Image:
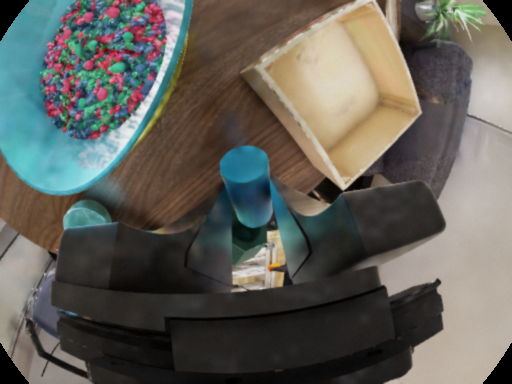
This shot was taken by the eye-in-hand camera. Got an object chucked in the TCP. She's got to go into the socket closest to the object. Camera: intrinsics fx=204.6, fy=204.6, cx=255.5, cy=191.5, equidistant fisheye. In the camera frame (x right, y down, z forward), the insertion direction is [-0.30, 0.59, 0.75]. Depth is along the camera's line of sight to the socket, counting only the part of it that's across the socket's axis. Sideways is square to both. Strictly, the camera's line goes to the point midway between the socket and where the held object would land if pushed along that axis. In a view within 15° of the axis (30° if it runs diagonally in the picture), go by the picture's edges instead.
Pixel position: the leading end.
(254, 211)
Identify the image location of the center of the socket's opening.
(245, 227)
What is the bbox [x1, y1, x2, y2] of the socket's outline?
[229, 213, 260, 242]
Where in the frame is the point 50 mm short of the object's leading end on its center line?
(245, 172)
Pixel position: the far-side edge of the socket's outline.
(251, 215)
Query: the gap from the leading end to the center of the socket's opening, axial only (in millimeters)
29.6 mm
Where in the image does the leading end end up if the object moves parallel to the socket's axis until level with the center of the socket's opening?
(245, 228)
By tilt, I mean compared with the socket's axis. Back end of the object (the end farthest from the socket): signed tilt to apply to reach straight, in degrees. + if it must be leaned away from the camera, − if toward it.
14°
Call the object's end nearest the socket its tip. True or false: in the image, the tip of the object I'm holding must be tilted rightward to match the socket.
False
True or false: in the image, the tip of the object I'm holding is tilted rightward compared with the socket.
True
